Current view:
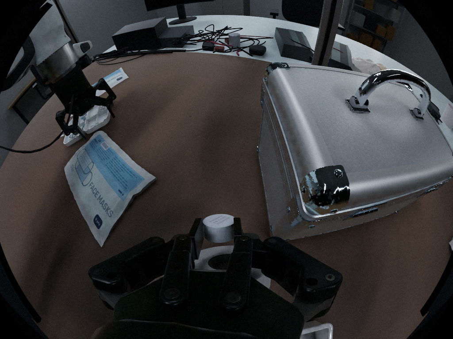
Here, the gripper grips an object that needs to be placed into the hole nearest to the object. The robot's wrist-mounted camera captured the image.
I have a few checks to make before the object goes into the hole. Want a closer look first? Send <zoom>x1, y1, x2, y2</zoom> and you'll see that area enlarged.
<zoom>170, 200, 270, 300</zoom>
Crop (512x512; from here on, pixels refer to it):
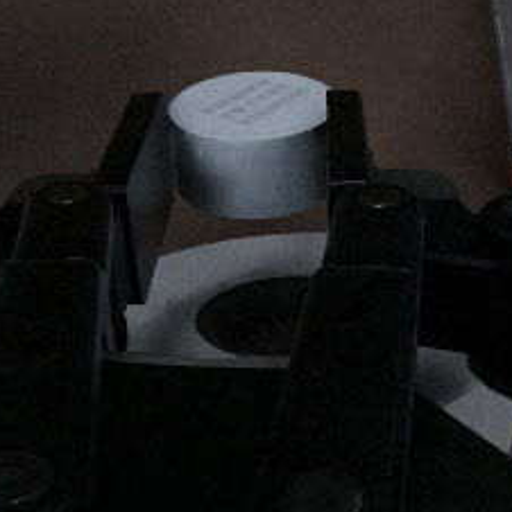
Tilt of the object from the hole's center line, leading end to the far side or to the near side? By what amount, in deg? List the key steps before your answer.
If it were straight, the object would be seen about 71° from end-on
It's seen about 62° from end-on
Its tail end leans 71 - 62 = 9° to the near side, so its leading end points to the far side
Answer: 9 degrees to the far side
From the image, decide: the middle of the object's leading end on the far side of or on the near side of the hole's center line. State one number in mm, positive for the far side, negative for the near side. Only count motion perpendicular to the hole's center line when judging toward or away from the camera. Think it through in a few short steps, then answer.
Leading end at (258, 177), hole at (290, 314)
Gap along the axis ≈ 29.5 mm
Pushed straight in, it lands at (268, 317)
Its miss has a component of 1.3 px to the near side
Scale that way ≈ 2.32 px/mm
Offset = 1.3 / 2.32 = 0.6 mm
Answer: -0.6
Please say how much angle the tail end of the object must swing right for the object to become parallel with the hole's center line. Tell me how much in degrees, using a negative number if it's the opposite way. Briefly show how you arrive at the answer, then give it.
Leading end at (258, 177)
10 mm back along its center line: (255, 129)
If it were straight, that would be at (254, 126)
The difference has a component of 0.1 px right
At about 5.58 px/mm, that's 0.1 / 5.58 = 0.0 mm
Its tail end leans asin(0.0 / 10) = 0° that way
Answer: 0
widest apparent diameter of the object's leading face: 163 px
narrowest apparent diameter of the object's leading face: 76 px
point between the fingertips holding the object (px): (256, 142)
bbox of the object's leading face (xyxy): [177, 142, 340, 219]
